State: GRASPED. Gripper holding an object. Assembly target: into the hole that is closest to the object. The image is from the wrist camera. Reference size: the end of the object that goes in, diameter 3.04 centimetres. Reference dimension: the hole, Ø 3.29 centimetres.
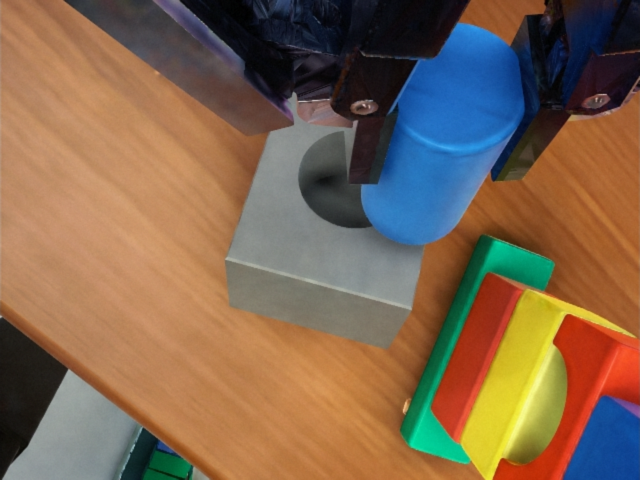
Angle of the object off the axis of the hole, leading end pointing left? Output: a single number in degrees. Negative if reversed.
-1.0

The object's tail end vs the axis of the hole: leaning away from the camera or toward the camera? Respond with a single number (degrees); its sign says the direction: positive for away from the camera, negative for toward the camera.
-8.0

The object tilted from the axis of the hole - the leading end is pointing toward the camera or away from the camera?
away

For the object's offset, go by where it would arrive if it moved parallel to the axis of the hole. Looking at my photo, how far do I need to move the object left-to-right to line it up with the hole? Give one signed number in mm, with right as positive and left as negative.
-17.8 mm

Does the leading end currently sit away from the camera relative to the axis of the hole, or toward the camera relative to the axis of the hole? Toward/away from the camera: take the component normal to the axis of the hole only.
toward
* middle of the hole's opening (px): [353, 177]
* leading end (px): [412, 195]
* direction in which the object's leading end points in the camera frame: [-0.02, 0.30, 0.95]
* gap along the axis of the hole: 3.6 mm
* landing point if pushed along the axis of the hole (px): [410, 201]
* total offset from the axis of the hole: 17.8 mm
